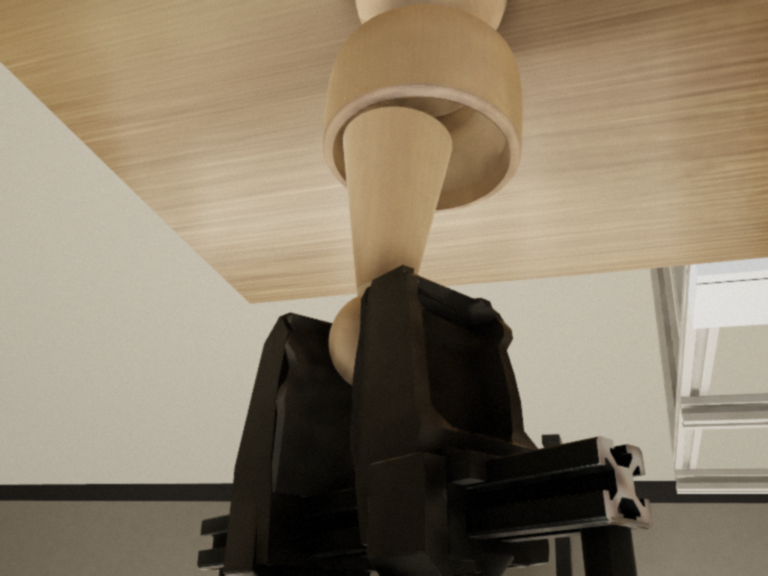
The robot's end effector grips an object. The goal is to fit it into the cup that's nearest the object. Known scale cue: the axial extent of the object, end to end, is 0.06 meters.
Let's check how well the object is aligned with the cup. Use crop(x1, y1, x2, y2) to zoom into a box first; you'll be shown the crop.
crop(200, 0, 570, 370)
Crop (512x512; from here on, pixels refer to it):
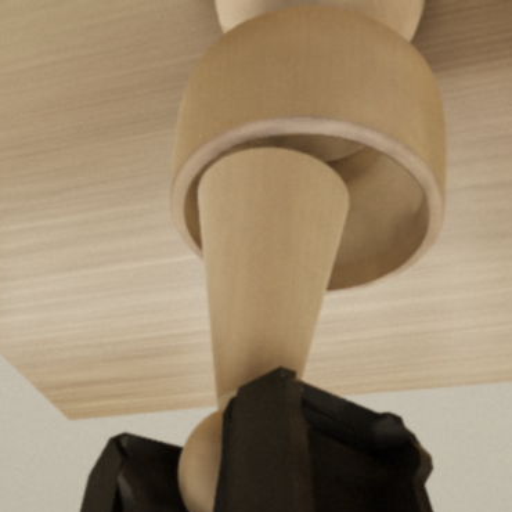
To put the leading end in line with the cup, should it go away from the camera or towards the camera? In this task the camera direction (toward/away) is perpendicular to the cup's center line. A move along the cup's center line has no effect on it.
away
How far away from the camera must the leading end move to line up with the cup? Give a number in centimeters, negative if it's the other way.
+0.83
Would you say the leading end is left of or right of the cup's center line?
left
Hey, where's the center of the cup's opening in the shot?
(305, 219)
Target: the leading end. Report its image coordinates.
(273, 198)
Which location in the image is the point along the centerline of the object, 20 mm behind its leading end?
(264, 299)
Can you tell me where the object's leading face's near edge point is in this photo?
(275, 146)
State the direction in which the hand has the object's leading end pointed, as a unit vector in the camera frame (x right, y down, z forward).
[0.08, -0.88, 0.47]
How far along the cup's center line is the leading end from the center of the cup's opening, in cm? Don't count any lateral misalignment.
0.28 cm
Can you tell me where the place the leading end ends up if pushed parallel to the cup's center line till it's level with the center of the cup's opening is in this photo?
(274, 185)
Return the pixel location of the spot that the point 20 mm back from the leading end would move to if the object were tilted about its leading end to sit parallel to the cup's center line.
(265, 299)
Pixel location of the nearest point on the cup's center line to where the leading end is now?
(304, 232)
